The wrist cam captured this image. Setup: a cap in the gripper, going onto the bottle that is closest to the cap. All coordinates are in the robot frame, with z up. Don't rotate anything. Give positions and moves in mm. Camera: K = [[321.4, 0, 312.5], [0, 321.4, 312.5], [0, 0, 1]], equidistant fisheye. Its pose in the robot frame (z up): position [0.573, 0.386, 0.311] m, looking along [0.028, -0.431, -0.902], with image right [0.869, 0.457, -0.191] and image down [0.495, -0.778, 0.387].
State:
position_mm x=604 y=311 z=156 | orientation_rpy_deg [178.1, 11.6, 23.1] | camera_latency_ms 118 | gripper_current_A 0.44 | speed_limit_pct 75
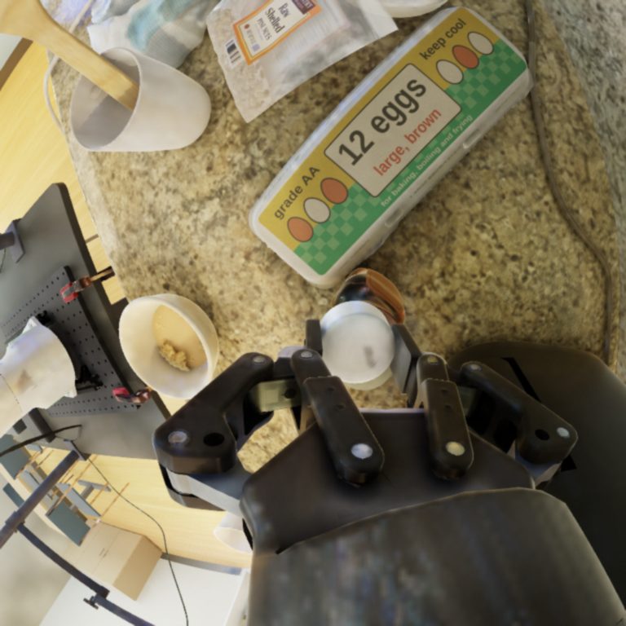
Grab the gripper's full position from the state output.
x=604 y=311 z=156
